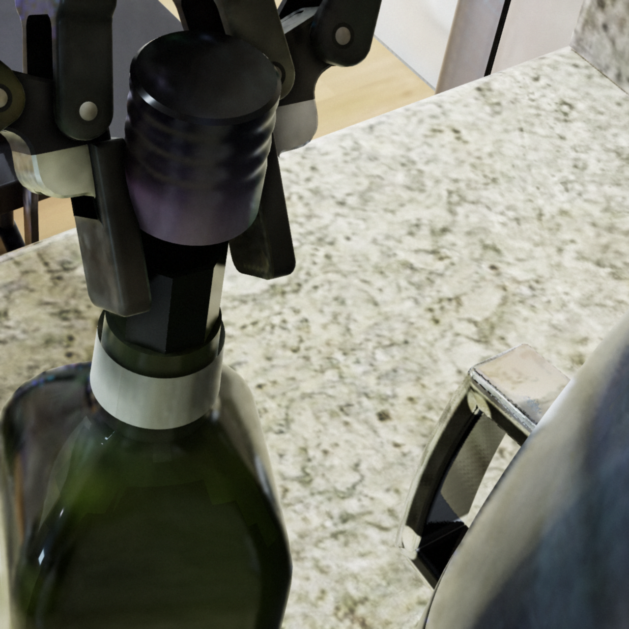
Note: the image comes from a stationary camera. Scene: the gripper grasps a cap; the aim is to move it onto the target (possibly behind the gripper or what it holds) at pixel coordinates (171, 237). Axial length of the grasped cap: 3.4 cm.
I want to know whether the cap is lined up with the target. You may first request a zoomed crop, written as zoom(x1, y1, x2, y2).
zoom(40, 0, 390, 350)
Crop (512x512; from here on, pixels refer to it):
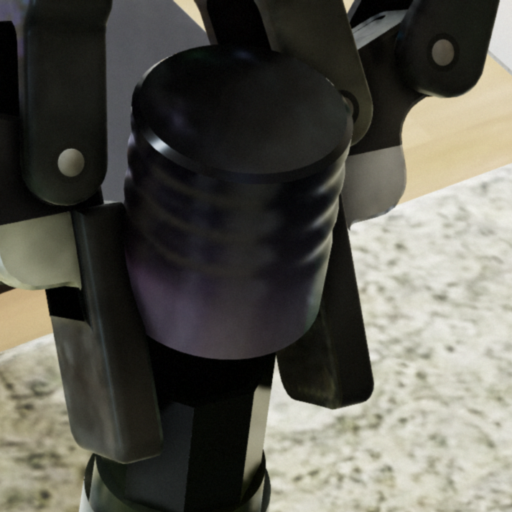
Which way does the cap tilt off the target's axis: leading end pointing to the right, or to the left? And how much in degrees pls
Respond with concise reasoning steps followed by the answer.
Leading end at (217, 287)
30 mm back along its center line: (239, 128)
If it were straight, that would be at (235, 128)
The difference has a component of 4.7 px to the right
At about 7.18 px/mm, that's 4.7 / 7.18 = 0.7 mm
Its top leans asin(0.7 / 30) = 1° that way, so its leading end points to the left
So: 1° left
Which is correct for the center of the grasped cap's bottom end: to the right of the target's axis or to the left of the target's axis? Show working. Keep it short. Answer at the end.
Leading end at (217, 287), target at (192, 347)
Gap along the axis ≈ 13.4 mm
Pushed straight on, it lands at (210, 352)
Its miss has a component of 18.5 px to the right
Scale that way ≈ 6.51 px/mm
Offset = 18.5 / 6.51 = 2.8 mm
So: Right
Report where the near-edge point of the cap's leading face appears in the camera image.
(210, 359)
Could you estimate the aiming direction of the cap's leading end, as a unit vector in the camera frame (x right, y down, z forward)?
[-0.16, 0.68, 0.71]
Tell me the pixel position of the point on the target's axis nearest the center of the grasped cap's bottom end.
(199, 282)
